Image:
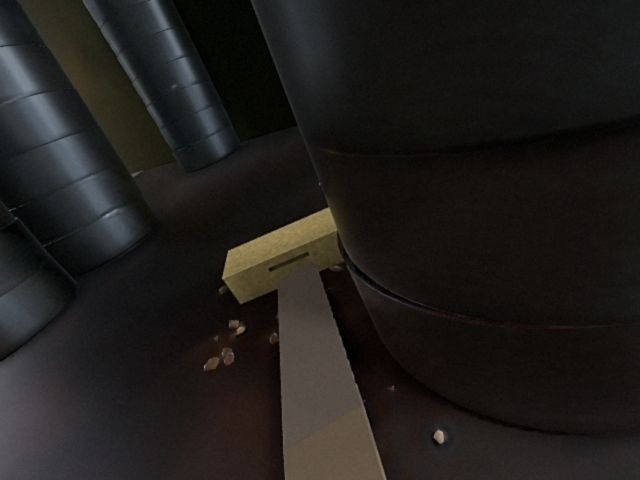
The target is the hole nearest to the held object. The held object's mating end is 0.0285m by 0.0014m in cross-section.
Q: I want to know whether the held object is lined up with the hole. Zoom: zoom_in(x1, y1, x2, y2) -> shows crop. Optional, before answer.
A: zoom_in(190, 220, 420, 450)
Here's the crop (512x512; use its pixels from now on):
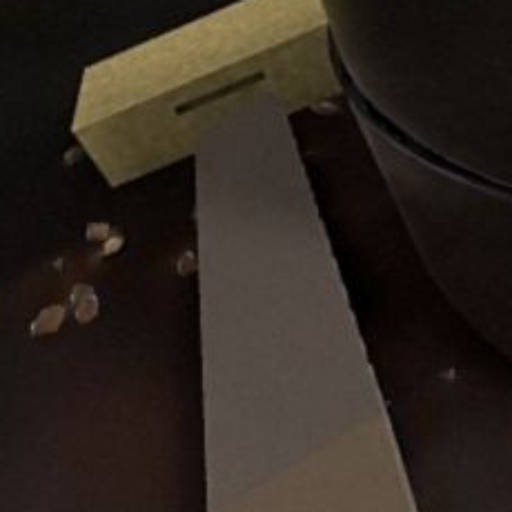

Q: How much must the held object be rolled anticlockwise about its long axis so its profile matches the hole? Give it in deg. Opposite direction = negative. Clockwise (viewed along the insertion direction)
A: -8

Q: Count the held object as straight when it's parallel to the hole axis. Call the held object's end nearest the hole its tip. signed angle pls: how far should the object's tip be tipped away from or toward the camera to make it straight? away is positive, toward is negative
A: -7°

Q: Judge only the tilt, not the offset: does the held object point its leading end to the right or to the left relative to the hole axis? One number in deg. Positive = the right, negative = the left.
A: -1

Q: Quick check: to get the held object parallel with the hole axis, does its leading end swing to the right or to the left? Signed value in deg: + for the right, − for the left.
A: 1

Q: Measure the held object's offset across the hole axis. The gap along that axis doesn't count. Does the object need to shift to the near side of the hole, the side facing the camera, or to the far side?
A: far

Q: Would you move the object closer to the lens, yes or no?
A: No

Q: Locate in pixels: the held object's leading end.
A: x=235, y=111

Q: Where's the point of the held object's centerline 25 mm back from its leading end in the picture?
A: x=243, y=154

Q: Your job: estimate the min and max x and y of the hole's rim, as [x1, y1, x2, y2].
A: [173, 70, 266, 115]

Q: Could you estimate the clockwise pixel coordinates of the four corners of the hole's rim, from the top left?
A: x=173, y=107, x=262, y=70, x=266, y=78, x=178, y=115

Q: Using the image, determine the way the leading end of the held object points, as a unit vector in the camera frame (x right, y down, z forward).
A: [-0.15, -0.36, 0.92]

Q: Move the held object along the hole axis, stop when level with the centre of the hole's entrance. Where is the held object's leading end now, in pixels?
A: x=231, y=81
